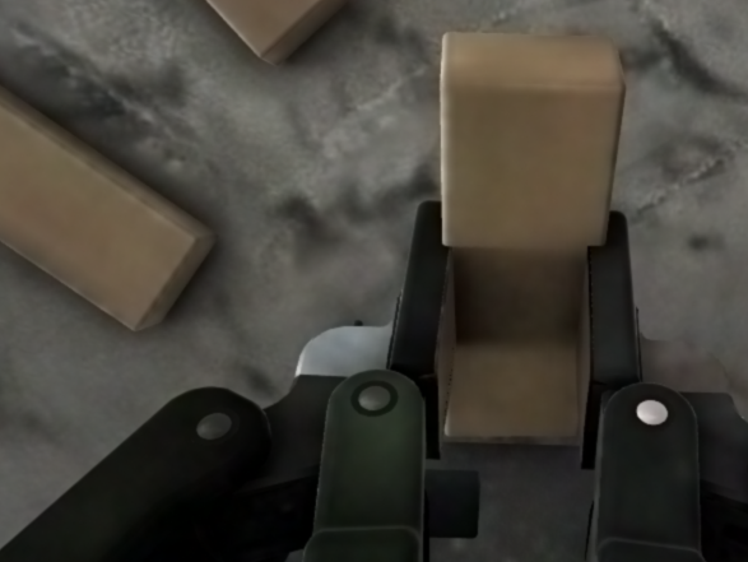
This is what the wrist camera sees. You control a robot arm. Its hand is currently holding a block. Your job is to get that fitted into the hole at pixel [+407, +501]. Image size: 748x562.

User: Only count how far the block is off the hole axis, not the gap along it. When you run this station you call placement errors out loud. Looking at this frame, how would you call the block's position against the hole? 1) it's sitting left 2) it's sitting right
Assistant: 2
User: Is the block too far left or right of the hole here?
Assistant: right
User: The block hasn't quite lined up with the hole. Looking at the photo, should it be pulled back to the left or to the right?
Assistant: It should be pulled back to the left.
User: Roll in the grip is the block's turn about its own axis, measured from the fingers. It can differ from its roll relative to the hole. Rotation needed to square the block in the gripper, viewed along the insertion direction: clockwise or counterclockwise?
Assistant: Clockwise
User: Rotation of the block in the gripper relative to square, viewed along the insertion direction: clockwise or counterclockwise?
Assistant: Counterclockwise
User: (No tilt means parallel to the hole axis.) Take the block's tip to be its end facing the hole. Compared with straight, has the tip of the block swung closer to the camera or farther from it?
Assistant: farther
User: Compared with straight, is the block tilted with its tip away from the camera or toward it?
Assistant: It's tilted with its tip away from the camera.
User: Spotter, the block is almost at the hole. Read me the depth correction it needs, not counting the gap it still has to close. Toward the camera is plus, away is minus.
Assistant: +15.8 mm
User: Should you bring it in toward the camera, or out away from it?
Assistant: In toward the camera
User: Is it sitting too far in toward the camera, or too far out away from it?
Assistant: Too far out away from it
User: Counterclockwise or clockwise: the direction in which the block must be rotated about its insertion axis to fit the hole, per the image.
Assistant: clockwise
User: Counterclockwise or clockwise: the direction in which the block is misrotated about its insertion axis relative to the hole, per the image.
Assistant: counterclockwise
